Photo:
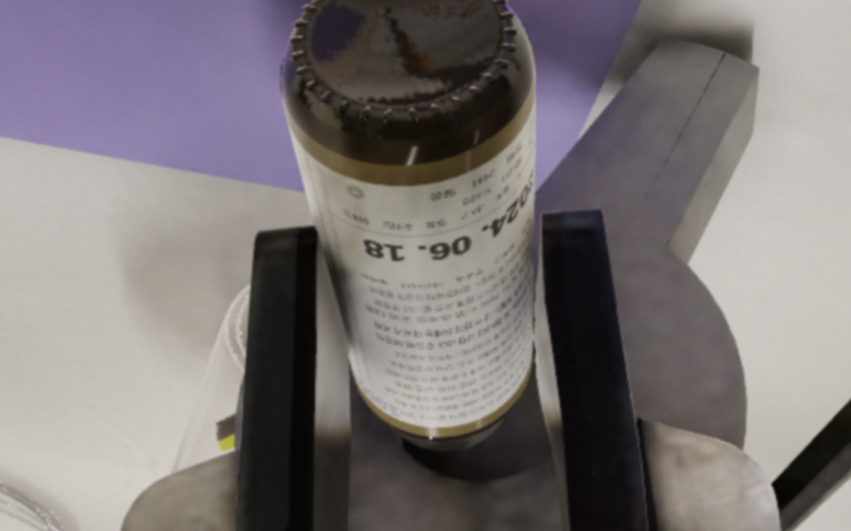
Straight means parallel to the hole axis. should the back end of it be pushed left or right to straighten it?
left
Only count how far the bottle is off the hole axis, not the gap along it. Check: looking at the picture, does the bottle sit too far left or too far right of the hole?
Too far left
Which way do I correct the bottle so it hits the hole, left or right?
right
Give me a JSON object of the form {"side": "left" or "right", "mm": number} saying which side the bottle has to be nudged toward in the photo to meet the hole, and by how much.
{"side": "right", "mm": 5.0}
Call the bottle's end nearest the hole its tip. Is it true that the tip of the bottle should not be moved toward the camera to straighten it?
No
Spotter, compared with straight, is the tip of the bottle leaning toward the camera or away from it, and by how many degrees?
Away from the camera, 3°
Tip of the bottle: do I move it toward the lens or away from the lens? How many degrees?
Toward the lens, 3°
